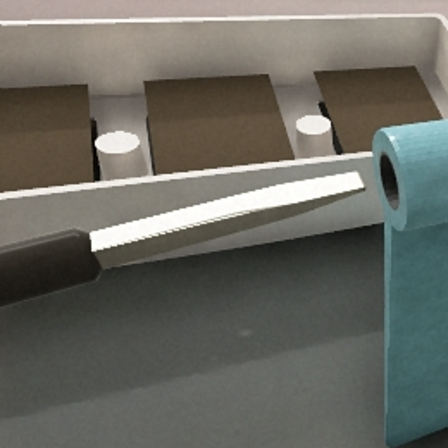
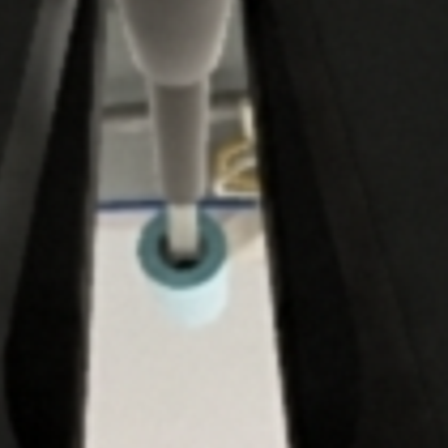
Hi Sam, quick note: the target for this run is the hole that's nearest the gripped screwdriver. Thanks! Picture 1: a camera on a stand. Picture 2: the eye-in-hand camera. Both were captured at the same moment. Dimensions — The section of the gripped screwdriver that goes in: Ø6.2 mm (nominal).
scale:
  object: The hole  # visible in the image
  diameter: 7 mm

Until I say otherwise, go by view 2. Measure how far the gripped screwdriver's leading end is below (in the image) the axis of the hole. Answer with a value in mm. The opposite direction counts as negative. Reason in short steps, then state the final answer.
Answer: Leading end at (183, 248), hole at (182, 247)
Gap along the axis ≈ 3.2 mm
Pushed straight in, it lands at (184, 251)
Its miss has a component of 3.6 px toward the bottom of the picture
Scale that way ≈ 6.23 px/mm
Offset = 3.6 / 6.23 = 0.6 mm
Final answer: 0.6
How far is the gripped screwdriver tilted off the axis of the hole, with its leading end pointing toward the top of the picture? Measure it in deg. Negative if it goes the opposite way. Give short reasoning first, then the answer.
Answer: Leading end at (183, 248)
50 mm back along its center line: (179, 128)
If it were straight, that would be at (172, 183)
The difference has a component of 56.2 px toward the top of the picture
At about 8.04 px/mm, that's 56.2 / 8.04 = 7.0 mm
Its rear end leans asin(7.0 / 50) = 8° that way, so its leading end points toward the bottom of the picture
Final answer: -8
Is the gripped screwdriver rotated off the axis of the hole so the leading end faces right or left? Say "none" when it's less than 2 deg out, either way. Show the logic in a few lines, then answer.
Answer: Leading end at (183, 248)
50 mm back along its center line: (179, 128)
If it were straight, that would be at (172, 183)
The difference has a component of 6.3 px right
At about 8.71 px/mm, that's 6.3 / 8.71 = 0.7 mm
Its rear end leans asin(0.7 / 50) = 1° that way, so its leading end points left
Final answer: none
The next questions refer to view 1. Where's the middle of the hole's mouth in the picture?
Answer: (389, 180)
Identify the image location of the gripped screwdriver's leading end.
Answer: (362, 180)
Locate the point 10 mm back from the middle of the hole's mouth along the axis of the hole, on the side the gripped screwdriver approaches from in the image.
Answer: (305, 195)
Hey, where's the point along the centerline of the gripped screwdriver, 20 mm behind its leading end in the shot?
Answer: (181, 228)
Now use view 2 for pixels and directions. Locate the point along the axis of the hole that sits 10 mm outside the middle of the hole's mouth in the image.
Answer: (180, 237)
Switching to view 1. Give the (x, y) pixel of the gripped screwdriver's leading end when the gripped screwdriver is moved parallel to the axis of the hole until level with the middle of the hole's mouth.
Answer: (388, 176)
